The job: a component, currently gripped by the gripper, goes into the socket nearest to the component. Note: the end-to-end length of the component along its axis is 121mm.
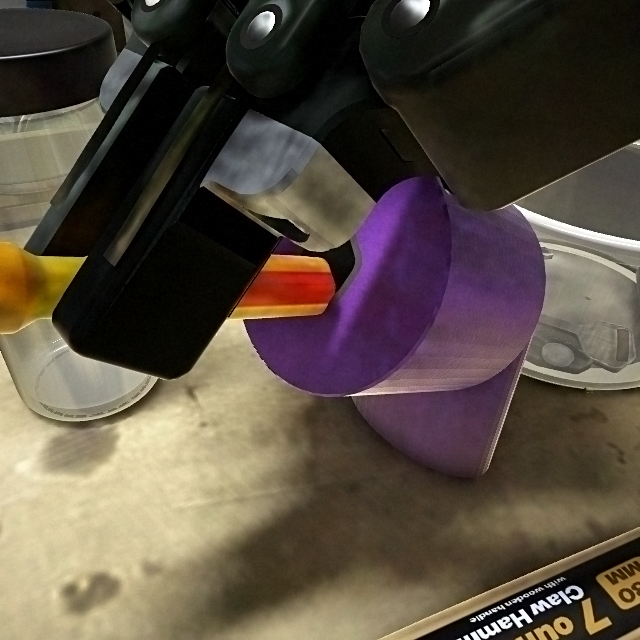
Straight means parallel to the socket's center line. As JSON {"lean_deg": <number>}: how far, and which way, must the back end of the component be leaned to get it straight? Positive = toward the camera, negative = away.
{"lean_deg": 2}
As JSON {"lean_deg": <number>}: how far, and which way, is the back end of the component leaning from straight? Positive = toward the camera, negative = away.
{"lean_deg": -2}
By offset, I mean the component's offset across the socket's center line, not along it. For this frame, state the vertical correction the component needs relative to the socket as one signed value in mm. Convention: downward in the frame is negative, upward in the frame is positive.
+5.2 mm
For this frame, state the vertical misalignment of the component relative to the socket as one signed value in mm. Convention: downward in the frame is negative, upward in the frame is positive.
-5.2 mm
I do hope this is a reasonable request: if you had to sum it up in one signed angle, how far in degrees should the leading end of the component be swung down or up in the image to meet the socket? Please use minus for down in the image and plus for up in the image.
-7°
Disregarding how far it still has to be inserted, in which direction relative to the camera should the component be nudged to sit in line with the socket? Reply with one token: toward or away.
away
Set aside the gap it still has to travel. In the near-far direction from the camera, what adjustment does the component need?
Move it farther from the camera.
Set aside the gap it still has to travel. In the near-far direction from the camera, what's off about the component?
It's too near the camera.
